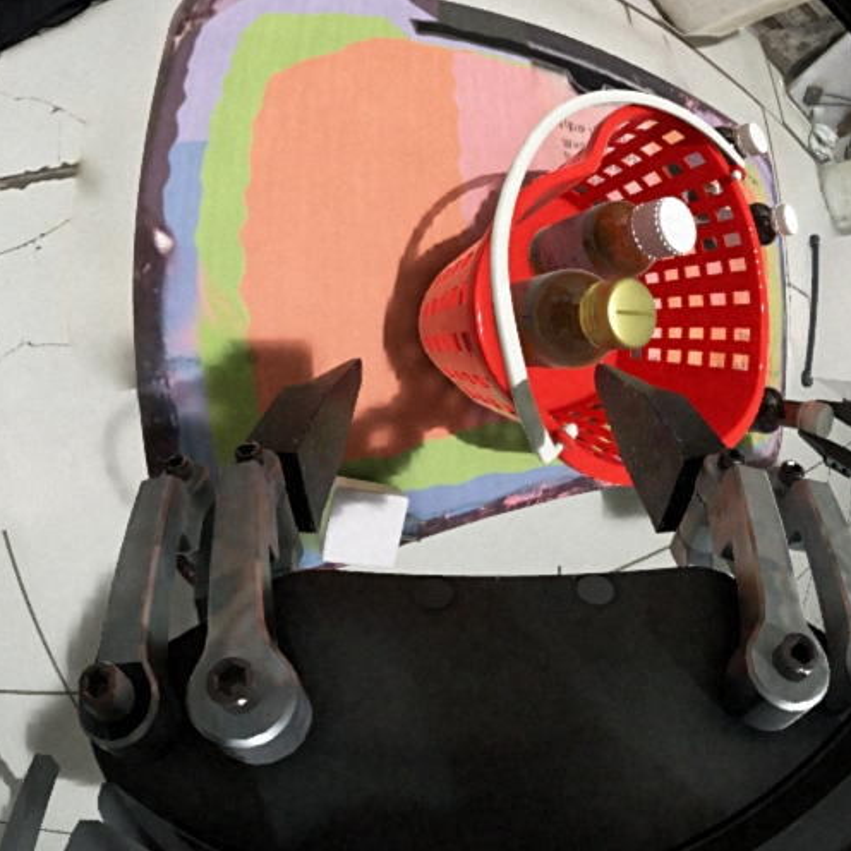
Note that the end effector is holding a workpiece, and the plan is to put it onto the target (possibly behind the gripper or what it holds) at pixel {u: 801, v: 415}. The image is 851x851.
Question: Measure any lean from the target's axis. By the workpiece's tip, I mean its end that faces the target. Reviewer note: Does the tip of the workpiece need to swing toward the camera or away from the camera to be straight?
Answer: The tip needs to swing 8.7° toward the camera.
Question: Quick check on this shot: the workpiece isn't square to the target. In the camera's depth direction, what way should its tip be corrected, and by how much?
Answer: Toward the camera, 8.7°
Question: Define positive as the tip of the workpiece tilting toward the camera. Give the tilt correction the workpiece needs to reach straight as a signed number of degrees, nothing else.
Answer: 8.7
